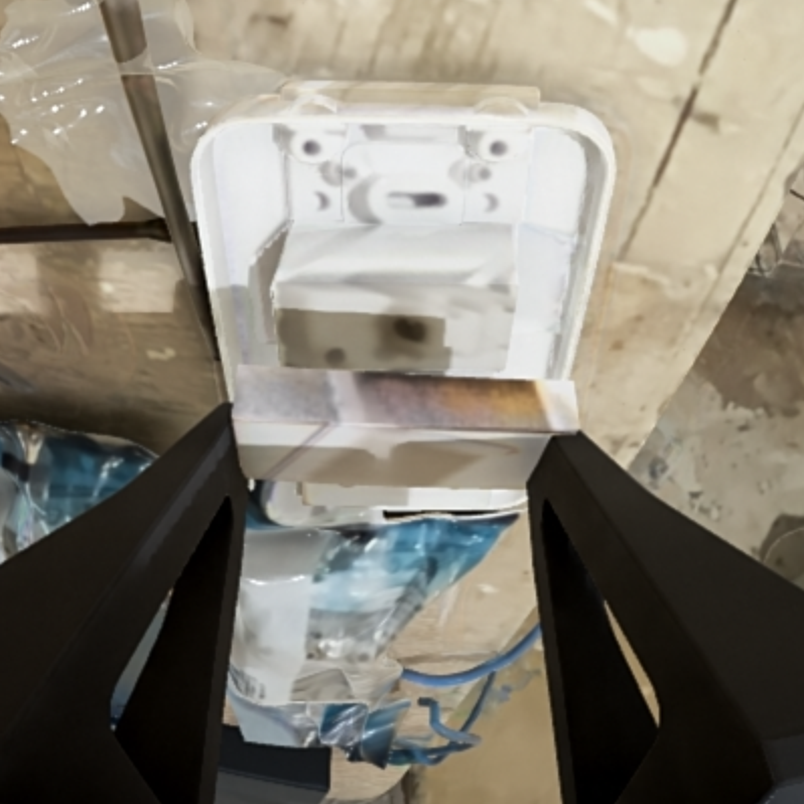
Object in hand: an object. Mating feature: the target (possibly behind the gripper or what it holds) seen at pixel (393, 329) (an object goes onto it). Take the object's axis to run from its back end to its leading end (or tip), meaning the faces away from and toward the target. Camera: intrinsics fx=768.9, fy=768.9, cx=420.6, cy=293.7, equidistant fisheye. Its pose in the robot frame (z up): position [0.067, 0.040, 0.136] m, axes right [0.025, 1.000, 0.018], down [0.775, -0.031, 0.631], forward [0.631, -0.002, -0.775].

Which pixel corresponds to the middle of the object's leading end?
[395, 419]
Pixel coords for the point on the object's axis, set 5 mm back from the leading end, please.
[396, 449]
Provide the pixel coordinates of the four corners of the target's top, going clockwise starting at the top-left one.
[268, 279], [521, 284], [506, 373], [278, 369]
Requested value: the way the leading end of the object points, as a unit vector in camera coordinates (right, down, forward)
[-0.02, -0.81, 0.58]
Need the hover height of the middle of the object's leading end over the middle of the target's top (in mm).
33.6
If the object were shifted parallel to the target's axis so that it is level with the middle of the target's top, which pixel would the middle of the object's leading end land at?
[397, 279]
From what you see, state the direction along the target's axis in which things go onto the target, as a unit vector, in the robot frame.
[0.00, 0.00, -1.00]
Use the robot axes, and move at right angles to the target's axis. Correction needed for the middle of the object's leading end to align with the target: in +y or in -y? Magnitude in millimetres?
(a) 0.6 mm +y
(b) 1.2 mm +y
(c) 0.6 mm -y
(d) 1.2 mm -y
d
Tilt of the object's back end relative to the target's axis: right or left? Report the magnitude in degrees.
1 deg right
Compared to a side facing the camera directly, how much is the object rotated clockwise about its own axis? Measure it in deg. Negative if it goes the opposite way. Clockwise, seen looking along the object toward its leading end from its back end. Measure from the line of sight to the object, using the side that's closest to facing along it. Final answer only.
7
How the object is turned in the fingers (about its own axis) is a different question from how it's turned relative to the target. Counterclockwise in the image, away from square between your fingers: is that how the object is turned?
No
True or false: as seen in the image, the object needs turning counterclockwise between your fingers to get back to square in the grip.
True
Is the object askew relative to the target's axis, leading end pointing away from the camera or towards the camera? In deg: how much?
15 deg towards
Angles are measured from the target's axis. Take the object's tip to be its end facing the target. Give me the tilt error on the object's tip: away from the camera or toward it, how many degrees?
Toward the camera, 15°
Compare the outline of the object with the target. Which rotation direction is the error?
Clockwise
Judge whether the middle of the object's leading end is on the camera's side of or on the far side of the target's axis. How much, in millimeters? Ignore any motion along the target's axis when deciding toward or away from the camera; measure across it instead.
12.1 mm to the camera's side
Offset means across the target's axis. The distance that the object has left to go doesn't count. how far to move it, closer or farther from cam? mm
farther, 12.1 mm
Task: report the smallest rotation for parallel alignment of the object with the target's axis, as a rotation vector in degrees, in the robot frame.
[0, -15, 0]
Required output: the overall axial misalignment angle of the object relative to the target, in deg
15
